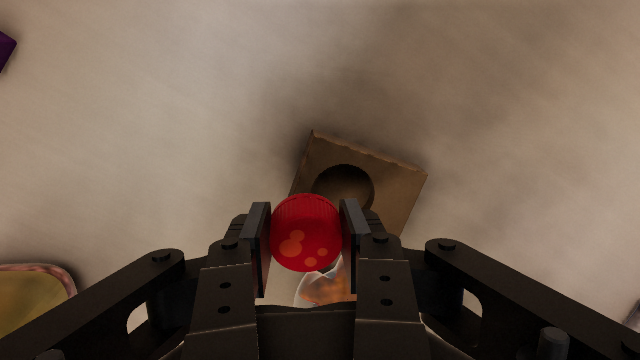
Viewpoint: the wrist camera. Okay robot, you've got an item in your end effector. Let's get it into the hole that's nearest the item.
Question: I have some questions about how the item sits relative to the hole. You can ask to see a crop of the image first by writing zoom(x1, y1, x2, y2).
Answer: zoom(160, 100, 420, 360)
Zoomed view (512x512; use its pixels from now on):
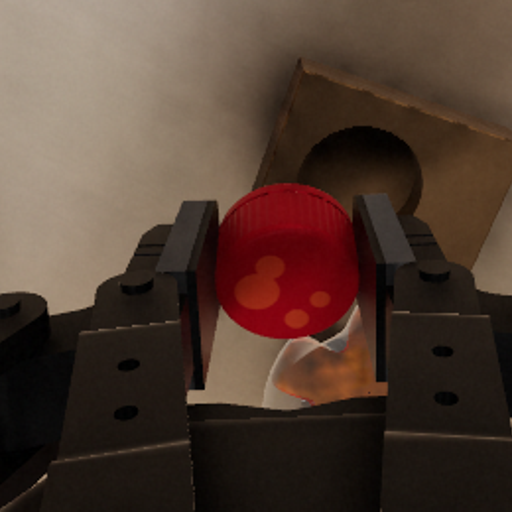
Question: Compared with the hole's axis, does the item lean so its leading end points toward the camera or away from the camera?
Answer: Toward
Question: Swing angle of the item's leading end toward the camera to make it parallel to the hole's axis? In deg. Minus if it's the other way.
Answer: -10
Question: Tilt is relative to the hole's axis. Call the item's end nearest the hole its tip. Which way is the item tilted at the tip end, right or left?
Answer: Right
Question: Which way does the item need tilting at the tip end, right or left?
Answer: Left
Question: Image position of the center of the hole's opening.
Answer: (359, 187)
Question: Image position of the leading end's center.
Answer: (286, 241)
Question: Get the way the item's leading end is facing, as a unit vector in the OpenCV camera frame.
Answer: [-0.06, -0.49, 0.87]
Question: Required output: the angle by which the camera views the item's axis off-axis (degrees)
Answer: 36°
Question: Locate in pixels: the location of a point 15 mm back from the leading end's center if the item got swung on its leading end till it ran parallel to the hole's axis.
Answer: (289, 273)
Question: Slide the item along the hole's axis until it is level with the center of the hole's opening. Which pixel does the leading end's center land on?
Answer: (281, 190)
